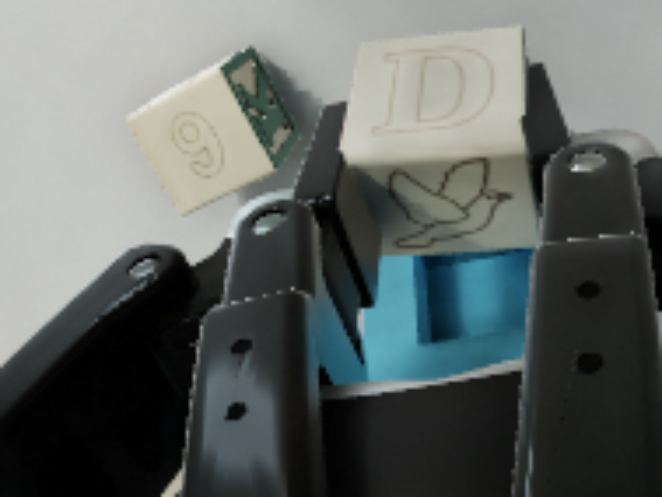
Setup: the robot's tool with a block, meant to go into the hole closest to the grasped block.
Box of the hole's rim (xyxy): [411, 207, 571, 346]
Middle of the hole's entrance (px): (486, 273)
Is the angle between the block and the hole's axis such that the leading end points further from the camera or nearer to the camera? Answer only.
Further
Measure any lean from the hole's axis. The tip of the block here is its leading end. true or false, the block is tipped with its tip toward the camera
false
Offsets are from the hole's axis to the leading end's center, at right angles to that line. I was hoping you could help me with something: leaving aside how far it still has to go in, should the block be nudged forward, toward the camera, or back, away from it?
forward
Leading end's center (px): (464, 193)
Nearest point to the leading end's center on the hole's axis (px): (466, 205)
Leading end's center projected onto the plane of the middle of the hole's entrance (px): (484, 261)
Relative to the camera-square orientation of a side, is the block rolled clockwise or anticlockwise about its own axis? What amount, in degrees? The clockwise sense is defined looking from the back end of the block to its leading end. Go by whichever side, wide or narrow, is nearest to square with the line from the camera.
Clockwise, 14 degrees
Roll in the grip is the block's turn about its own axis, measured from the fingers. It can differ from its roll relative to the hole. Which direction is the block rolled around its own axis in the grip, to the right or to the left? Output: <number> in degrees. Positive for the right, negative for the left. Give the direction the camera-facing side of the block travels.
-8
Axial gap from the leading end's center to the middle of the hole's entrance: 22 mm
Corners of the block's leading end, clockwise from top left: (396, 143), (539, 130), (544, 250), (382, 260)
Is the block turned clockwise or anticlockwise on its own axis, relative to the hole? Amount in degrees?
Clockwise, 8 degrees
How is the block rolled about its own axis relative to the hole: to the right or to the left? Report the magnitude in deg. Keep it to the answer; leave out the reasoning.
Left, 8 degrees
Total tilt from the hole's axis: 6 degrees
